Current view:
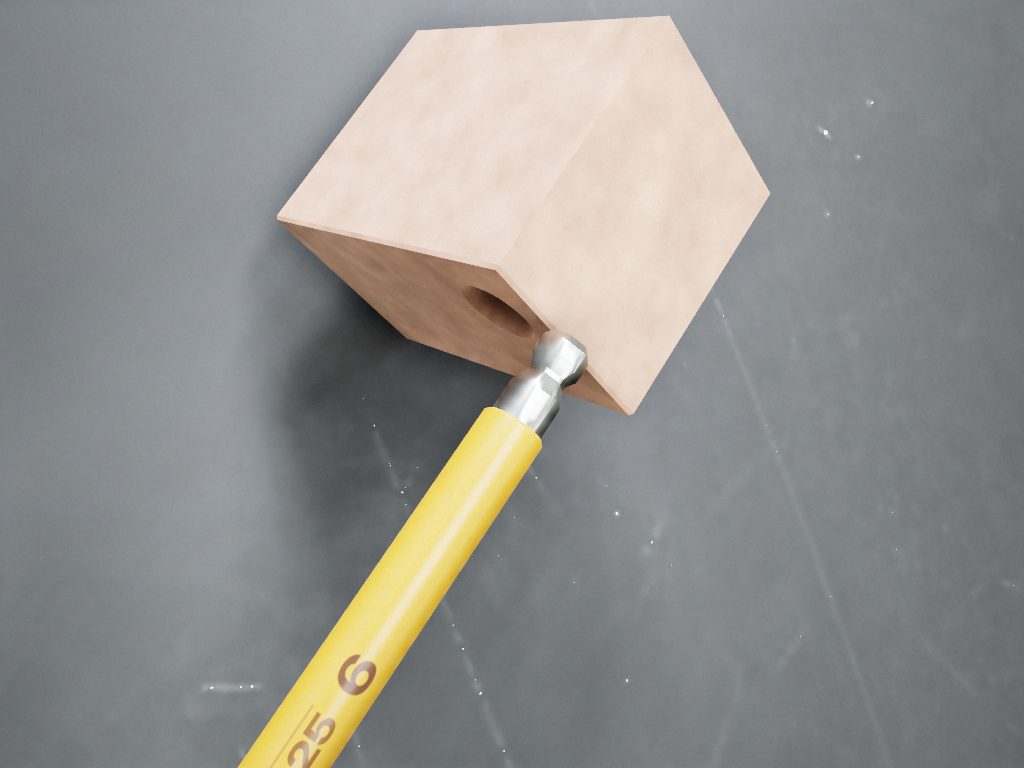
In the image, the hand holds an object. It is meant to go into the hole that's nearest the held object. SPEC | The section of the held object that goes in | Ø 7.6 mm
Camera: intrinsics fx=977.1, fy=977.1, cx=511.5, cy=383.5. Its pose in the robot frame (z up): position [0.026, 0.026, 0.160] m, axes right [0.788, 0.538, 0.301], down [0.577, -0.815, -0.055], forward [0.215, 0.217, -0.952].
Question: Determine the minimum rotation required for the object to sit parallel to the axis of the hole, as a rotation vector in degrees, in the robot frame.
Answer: [2, 0, 2]
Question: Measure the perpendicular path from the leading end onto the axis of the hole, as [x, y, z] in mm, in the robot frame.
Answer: [-7.0, 0.0, -10.6]
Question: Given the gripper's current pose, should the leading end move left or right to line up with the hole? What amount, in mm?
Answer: Left, 9.0 mm
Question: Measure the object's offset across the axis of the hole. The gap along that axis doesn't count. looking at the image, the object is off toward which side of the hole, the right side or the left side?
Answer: the right side
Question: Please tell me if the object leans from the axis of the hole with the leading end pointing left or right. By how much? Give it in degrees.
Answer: Right, 1.1 deg
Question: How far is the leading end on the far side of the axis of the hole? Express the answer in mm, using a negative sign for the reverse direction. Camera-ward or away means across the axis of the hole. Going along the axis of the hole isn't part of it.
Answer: -9.0
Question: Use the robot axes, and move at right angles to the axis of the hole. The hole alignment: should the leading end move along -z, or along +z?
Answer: -z
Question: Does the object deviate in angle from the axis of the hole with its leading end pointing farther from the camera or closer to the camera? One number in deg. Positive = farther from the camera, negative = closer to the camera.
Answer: 2.2
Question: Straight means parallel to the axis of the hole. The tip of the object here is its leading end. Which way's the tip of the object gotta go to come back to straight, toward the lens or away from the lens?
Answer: Toward
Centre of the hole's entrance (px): (497, 312)
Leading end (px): (571, 342)
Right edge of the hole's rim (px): (534, 336)
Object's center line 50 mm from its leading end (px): (303, 737)
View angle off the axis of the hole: 74.5 deg
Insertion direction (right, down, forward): [0.54, -0.81, 0.22]
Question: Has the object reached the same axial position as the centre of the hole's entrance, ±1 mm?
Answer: Yes
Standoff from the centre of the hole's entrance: 0.7 mm
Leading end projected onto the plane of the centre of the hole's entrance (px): (574, 337)
